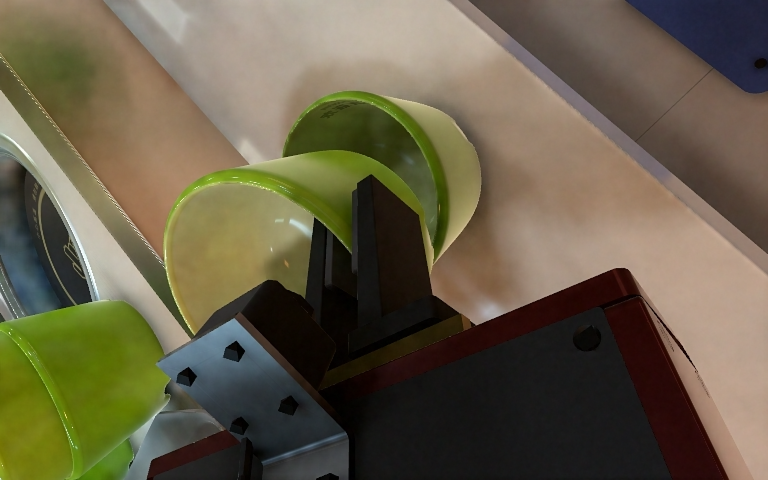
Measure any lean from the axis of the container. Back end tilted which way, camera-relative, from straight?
Toward the camera.
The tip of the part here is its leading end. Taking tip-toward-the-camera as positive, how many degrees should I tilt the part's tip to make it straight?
4.8 degrees
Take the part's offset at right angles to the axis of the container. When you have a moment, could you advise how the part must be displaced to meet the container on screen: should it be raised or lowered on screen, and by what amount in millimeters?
Raised, 18 mm
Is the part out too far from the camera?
No
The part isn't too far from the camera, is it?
No, it isn't.
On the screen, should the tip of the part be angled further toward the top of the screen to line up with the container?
No
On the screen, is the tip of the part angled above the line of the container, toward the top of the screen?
Yes
